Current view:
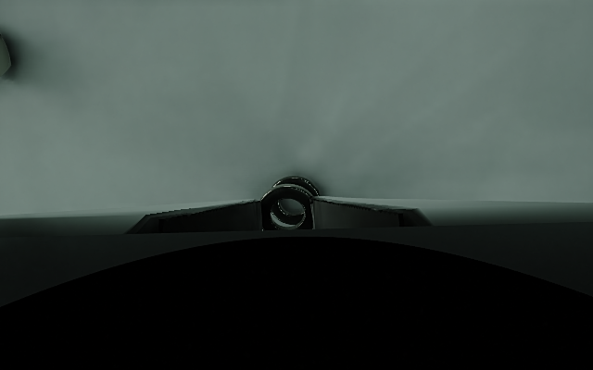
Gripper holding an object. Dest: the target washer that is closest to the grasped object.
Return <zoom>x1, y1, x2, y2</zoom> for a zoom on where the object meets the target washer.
<zoom>230, 120, 350, 240</zoom>
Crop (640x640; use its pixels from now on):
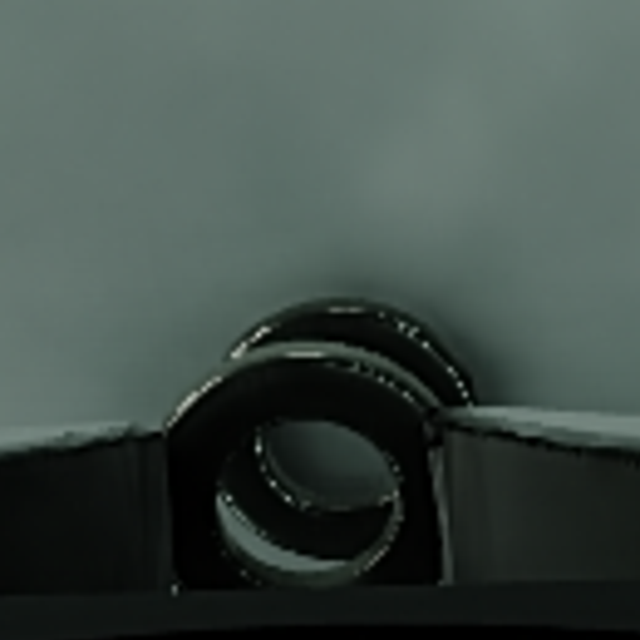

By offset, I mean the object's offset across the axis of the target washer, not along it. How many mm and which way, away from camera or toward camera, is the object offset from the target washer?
3.4 mm toward the camera.

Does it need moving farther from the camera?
Yes.

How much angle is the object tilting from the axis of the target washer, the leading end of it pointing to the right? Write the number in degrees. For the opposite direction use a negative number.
-3.0

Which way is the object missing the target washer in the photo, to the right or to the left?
It's missing it to the left.
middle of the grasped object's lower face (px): (307, 491)
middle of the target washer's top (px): (341, 440)
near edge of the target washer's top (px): (351, 307)
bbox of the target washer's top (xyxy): [199, 308, 483, 565]
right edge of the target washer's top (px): (483, 451)
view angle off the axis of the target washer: 25.7°
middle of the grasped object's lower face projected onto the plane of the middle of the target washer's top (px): (316, 393)
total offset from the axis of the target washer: 3.9 mm
